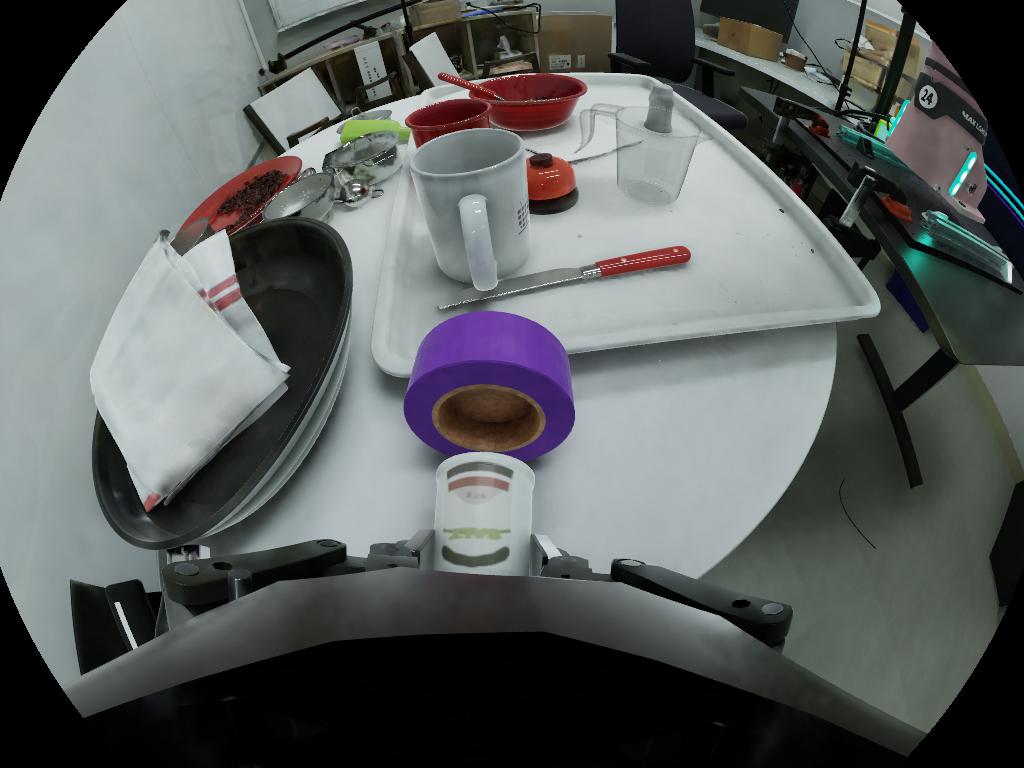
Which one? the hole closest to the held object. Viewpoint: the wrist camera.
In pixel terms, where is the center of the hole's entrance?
(488, 422)
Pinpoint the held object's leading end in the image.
(485, 476)
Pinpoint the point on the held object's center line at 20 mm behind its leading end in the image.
(483, 517)
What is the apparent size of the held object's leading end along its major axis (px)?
98
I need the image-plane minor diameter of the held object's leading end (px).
47
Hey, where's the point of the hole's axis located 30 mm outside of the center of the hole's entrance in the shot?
(484, 479)
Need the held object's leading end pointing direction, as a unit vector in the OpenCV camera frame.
[0.01, -0.73, 0.68]
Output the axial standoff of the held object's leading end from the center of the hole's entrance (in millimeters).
23
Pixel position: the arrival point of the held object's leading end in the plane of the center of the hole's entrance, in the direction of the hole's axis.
(488, 434)
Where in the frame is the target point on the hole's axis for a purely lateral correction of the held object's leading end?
(485, 466)
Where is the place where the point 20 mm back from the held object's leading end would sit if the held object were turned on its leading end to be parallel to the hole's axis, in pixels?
(483, 517)
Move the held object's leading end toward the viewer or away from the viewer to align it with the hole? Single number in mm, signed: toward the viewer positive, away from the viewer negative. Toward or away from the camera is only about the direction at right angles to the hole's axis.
10
